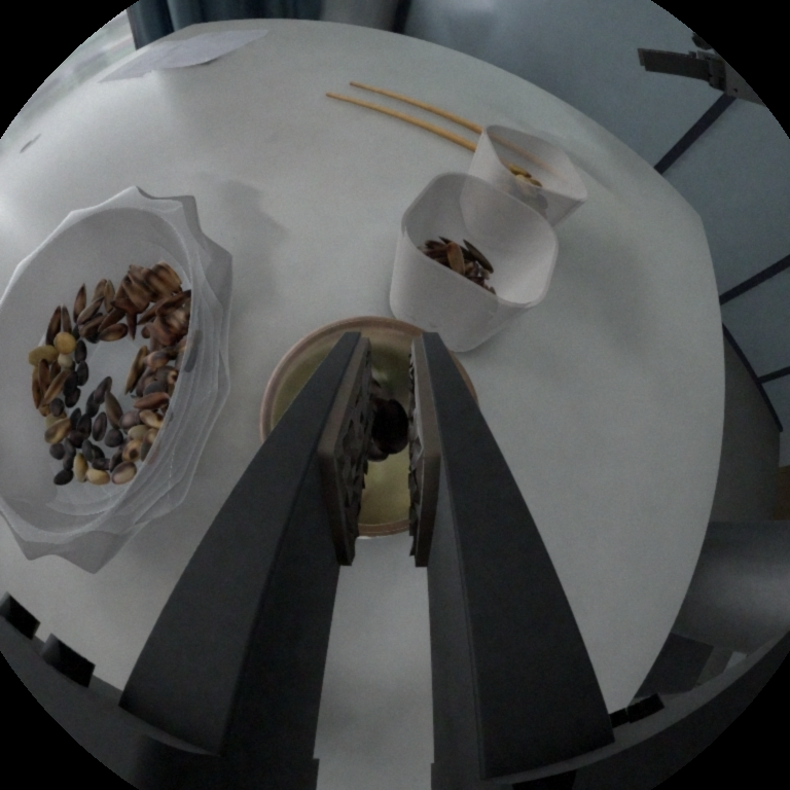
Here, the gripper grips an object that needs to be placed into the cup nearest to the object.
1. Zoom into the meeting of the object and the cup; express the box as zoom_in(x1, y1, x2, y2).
zoom_in(160, 240, 550, 630)
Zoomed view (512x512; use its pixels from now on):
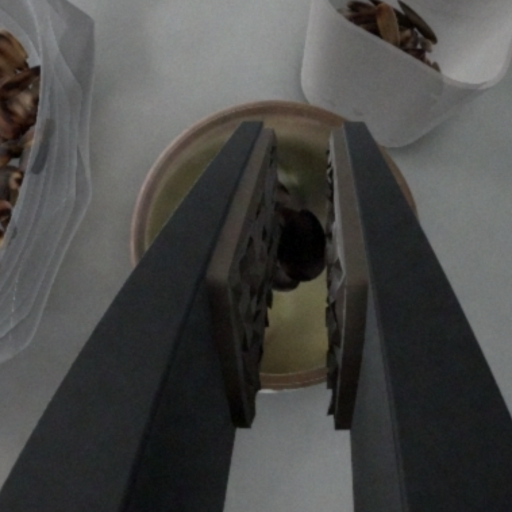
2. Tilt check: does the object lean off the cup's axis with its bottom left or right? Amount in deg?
6° right
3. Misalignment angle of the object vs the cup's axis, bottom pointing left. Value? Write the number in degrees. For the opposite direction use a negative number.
-6
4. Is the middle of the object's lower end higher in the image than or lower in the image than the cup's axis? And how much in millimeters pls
2.2 mm lower
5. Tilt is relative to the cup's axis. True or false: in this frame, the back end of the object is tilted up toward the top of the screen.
False
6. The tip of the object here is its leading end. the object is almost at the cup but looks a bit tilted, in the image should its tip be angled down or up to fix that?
its tip should be angled down.
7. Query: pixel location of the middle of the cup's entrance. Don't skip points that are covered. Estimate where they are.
(281, 237)
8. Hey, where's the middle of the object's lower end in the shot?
(303, 245)
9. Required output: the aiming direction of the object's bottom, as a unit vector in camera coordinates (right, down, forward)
[-0.05, 0.07, 1.00]
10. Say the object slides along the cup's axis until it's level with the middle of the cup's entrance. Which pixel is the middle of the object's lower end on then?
(300, 247)
